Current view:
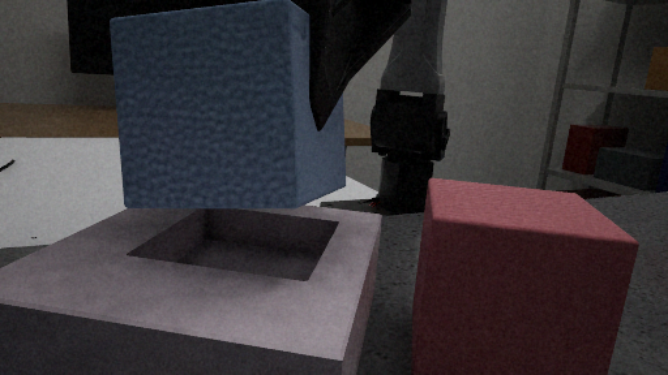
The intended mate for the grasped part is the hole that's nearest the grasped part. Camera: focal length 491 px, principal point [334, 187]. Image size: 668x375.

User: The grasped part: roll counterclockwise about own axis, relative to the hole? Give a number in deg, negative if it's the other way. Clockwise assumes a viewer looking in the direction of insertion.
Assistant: -5
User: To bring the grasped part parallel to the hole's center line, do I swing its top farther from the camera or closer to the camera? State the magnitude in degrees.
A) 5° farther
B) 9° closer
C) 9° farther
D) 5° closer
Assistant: B
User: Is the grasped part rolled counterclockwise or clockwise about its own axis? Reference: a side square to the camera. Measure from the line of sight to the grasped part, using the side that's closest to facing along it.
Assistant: Clockwise
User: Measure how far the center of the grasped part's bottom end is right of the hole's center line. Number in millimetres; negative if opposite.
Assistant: 0
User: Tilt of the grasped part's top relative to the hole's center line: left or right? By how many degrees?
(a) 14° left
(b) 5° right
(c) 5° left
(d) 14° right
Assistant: c
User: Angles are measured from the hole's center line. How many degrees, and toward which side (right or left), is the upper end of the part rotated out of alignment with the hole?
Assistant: 5° to the left
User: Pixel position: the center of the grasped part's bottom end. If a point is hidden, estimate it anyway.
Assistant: [248, 196]
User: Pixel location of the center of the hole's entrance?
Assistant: [246, 236]
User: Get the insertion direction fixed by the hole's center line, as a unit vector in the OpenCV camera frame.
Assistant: [-0.07, 0.97, 0.24]
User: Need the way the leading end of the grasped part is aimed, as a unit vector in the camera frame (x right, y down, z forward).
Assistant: [0.04, 0.99, 0.10]
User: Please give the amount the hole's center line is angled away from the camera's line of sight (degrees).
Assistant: 70°
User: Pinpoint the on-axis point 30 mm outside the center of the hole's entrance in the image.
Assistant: [249, 150]
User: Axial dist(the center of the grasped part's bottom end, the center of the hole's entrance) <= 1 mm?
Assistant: No
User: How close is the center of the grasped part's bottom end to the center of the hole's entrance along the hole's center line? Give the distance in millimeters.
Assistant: 14 mm
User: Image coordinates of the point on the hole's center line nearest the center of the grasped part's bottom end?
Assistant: [248, 196]
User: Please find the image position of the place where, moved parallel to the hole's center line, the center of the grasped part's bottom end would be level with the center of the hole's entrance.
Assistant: [246, 236]
